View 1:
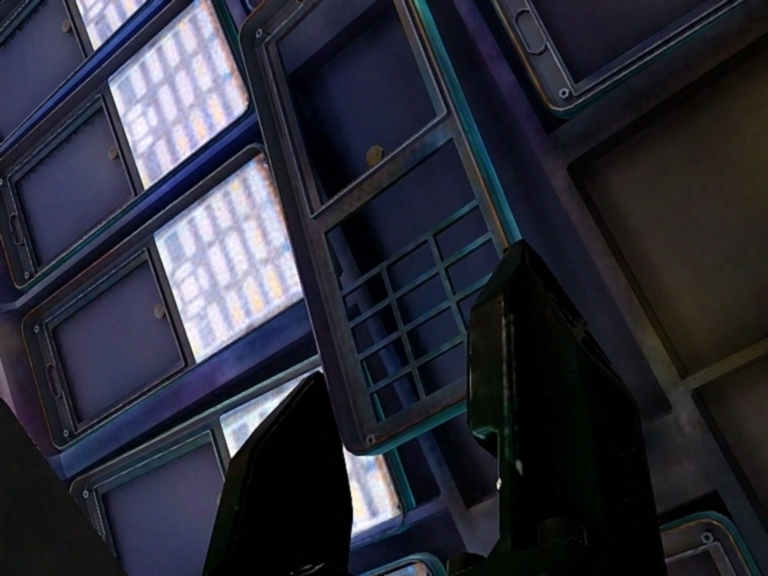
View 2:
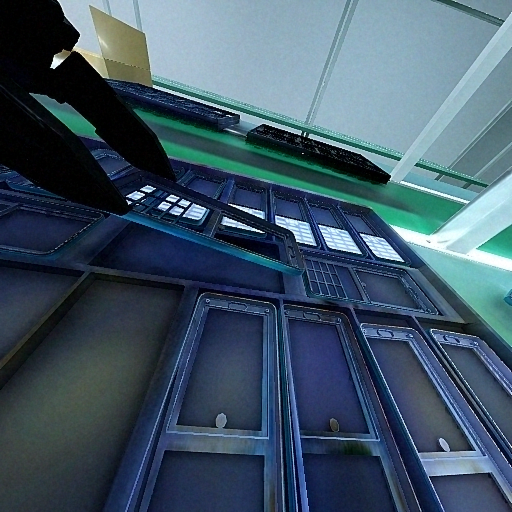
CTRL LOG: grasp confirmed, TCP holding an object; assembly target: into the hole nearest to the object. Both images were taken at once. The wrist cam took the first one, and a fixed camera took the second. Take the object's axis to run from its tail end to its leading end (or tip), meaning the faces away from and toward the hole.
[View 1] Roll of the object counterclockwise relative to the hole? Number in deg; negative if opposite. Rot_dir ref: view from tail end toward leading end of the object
-1
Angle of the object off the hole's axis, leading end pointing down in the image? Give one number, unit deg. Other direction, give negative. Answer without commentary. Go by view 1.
3
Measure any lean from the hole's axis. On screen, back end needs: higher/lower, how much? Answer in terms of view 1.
Lower, 3°
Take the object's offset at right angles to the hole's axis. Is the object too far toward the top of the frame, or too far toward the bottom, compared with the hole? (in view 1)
Too far toward the top
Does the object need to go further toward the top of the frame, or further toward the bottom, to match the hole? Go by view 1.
Further toward the bottom
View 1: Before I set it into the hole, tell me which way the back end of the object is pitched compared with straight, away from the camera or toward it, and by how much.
Away from the camera by 12°
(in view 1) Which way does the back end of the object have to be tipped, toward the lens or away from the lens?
Toward the lens
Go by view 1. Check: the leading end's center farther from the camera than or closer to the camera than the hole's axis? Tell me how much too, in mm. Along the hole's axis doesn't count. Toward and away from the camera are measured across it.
6 mm farther
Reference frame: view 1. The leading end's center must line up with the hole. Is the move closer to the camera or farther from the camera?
Closer
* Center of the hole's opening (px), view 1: [445, 223]
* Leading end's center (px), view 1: [380, 165]
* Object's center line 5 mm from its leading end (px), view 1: [366, 159]
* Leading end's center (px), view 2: [217, 226]
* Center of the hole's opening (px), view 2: [203, 252]
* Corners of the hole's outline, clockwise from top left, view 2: [84, 264], [134, 216], [279, 244], [285, 294]
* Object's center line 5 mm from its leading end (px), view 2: [219, 221]
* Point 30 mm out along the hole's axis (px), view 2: [204, 223]
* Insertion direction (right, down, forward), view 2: [-0.22, 0.70, 0.68]
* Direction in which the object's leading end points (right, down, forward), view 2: [-0.40, 0.72, 0.57]
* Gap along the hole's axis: 31 mm
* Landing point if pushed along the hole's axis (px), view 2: [215, 256]
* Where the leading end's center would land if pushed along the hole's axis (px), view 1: [437, 186]
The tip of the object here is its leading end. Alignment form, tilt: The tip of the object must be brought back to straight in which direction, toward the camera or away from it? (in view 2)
The tip must be brought back 4° away from the camera.
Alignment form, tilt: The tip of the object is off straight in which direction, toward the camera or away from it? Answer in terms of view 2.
The tip is off straight by 4° toward the camera.
